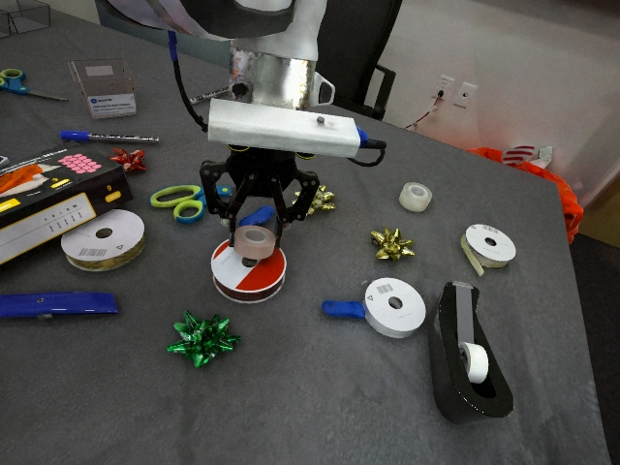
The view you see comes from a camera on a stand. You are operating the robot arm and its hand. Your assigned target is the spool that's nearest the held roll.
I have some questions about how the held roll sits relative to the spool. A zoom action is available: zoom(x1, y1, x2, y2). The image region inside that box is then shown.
zoom(170, 220, 320, 370)
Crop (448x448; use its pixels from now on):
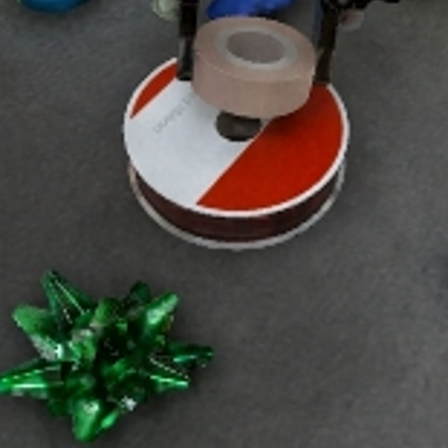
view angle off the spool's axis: 39°
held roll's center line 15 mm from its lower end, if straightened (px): [250, 60]
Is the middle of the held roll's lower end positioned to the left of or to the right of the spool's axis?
right
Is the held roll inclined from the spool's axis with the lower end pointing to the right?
no
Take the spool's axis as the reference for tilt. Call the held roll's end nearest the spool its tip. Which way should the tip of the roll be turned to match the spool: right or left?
Right
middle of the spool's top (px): [238, 123]
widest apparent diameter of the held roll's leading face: 122 px
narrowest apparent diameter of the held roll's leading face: 66 px
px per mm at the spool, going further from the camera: 1.7
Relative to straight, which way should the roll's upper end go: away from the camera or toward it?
Its upper end should go toward the camera.
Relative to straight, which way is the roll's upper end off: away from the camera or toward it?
Its upper end is off away from the camera.
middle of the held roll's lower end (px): [249, 83]
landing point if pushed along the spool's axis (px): [248, 110]
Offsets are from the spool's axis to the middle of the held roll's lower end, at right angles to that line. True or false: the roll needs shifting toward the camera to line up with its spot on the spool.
True
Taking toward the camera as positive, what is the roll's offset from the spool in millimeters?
-8 mm
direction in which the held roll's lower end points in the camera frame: [-0.23, 0.85, 0.47]
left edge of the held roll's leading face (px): [188, 75]
